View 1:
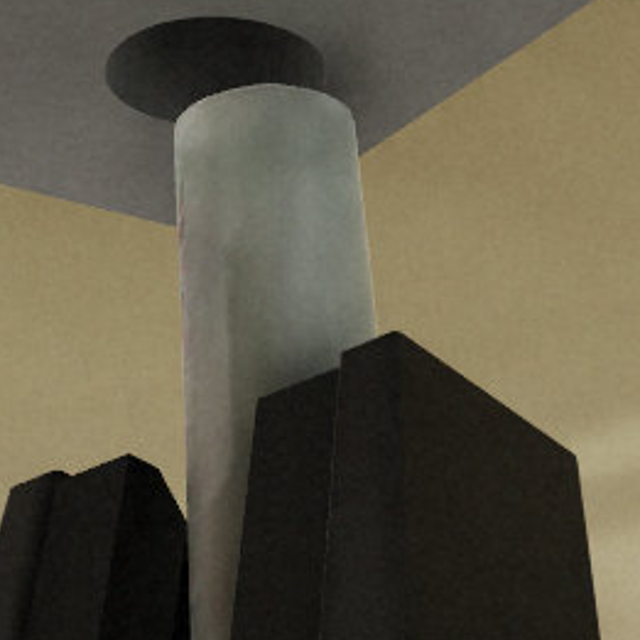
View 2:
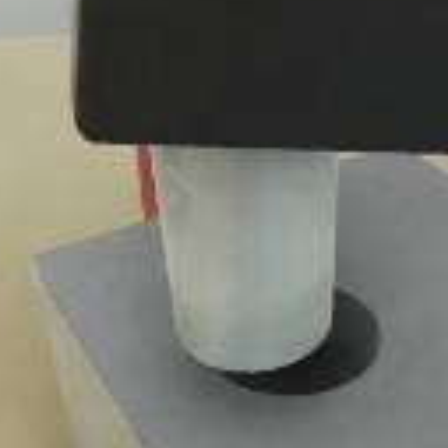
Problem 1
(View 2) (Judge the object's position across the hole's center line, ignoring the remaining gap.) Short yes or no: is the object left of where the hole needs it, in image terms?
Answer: Yes

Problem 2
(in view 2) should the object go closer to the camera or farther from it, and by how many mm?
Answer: farther from the camera, 2.6 mm

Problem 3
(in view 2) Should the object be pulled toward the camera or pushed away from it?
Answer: pushed

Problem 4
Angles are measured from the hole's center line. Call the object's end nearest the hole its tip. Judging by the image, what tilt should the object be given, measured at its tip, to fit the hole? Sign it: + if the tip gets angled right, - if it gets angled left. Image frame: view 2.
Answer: -2°

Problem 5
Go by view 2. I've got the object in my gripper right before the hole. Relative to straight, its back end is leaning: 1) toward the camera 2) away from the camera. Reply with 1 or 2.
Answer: 1

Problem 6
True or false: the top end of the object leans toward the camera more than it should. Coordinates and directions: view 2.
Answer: True

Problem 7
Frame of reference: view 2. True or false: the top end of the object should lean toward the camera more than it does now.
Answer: False
